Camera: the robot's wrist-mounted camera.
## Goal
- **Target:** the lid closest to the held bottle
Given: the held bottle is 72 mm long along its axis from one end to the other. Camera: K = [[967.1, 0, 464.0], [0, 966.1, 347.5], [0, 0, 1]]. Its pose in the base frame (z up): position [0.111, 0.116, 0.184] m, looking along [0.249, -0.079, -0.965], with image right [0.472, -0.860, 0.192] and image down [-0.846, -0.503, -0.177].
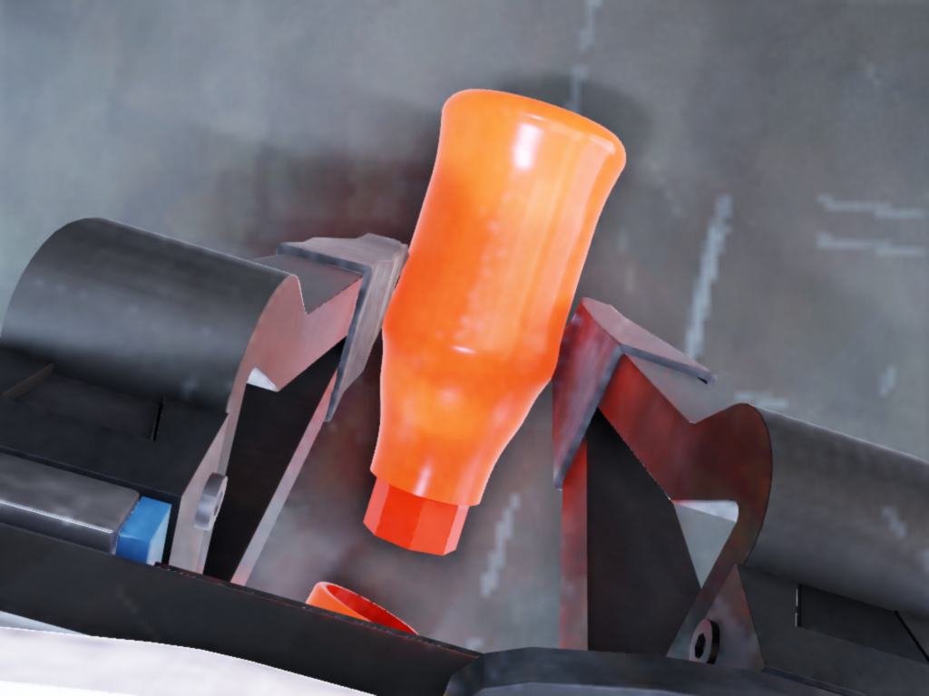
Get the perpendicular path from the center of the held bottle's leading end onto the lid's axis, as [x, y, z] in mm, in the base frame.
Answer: [-0.2, -0.6, 1.4]

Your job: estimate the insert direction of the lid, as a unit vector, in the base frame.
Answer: [-0.99, 0.00, -0.12]

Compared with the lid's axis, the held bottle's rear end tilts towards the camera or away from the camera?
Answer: Towards

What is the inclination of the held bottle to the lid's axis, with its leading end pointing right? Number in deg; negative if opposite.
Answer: +12

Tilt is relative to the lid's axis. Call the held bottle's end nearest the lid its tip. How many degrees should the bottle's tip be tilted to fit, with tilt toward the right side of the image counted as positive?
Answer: -12°

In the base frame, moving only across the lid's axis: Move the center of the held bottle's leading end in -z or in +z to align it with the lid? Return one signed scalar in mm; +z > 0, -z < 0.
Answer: +1.4

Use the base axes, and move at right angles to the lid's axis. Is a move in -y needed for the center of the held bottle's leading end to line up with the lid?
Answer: Yes
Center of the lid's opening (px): x=372, y=612
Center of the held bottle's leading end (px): x=409, y=536
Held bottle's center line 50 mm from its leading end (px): x=500, y=245
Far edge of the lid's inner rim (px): x=376, y=605
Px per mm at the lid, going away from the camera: 0.9
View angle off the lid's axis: 82°
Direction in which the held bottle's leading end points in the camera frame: [-0.30, 0.95, 0.07]
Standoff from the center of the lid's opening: 13.3 mm
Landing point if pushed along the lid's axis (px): x=368, y=608
